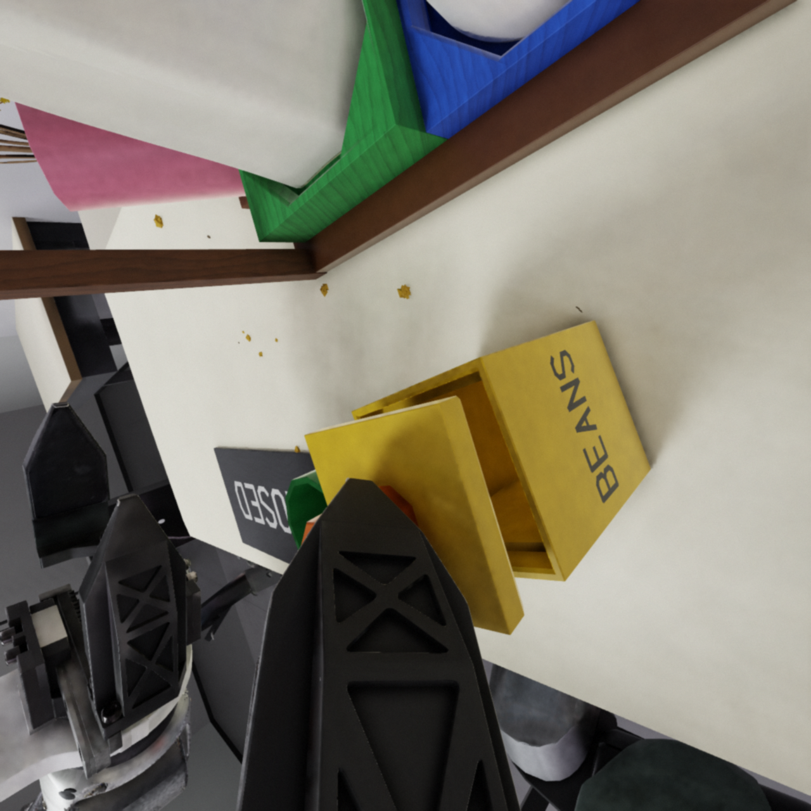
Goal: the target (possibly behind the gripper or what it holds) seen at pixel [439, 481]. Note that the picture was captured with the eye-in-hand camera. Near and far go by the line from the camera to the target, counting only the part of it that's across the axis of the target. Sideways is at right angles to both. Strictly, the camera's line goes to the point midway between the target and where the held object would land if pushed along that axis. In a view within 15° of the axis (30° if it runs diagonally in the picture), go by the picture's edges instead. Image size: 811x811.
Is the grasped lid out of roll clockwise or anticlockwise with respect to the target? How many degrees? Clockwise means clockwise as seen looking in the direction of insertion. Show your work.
Across its leading end, its midline runs from [384, 413] to [441, 593]
Matched to the target, that would run from [379, 414] to [447, 594]
So it's rolled about 5° clockwise
Answer: Clockwise, 5 deg
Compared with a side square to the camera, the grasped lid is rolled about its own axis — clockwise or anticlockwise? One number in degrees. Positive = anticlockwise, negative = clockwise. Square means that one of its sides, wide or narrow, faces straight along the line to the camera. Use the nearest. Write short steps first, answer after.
Across its leading end, its midline runs from [384, 413] to [441, 593]
Square to the camera, that would run from [363, 425] to [469, 591]
So it's rolled about 22° clockwise
Answer: -22
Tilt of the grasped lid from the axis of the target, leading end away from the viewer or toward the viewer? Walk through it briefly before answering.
If it were straight, the grasped lid would be seen about 52° from end-on
It's seen about 49° from end-on
Its back end leans 52 - 49 = 3° toward the viewer, so its leading end points away from the viewer
Answer: Away
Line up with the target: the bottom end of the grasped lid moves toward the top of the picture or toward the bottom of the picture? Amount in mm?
Up, 1.4 mm
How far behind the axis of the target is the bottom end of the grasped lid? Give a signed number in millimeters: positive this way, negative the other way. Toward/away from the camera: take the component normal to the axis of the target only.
-2.3
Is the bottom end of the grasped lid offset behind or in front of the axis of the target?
In front
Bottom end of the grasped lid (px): [413, 504]
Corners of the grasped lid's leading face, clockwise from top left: [328, 427], [462, 394], [527, 609], [379, 582]
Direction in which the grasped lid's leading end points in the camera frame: [0.65, -0.25, 0.72]
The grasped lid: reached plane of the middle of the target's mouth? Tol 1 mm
No
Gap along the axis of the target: 12.9 mm
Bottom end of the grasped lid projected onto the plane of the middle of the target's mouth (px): [447, 483]
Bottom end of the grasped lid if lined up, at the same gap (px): [405, 502]
